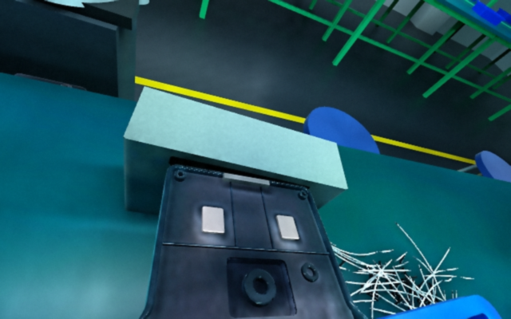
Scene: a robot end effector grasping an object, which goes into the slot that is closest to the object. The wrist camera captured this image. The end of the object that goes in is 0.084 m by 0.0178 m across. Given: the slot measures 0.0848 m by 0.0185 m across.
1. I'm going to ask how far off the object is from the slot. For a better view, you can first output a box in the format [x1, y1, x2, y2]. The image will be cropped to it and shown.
[90, 39, 370, 319]
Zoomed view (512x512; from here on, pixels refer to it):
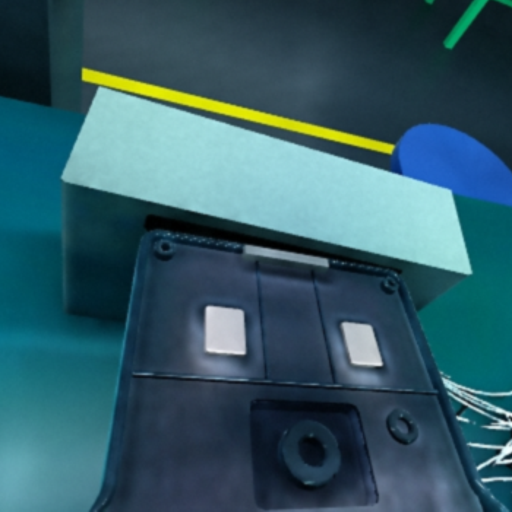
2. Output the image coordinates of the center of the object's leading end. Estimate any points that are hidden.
(277, 267)
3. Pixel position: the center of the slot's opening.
(277, 258)
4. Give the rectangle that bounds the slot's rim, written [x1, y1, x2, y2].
[145, 217, 401, 287]
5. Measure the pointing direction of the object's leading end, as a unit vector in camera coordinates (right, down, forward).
[-0.14, -0.68, 0.72]
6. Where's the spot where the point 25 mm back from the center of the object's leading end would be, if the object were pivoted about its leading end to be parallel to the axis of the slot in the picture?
(274, 343)
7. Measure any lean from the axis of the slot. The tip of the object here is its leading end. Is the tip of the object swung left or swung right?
It's swung left.
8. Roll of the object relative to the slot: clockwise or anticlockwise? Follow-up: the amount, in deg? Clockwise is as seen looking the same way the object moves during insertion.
0.8° clockwise
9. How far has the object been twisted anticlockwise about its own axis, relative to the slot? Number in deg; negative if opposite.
-0.8
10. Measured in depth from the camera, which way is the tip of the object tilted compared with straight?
Away from the camera
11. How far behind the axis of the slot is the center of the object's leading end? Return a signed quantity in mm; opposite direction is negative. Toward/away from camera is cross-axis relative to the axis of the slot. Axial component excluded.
-1.7
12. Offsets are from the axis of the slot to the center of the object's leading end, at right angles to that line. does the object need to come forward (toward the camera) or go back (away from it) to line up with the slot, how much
back, 1.7 mm
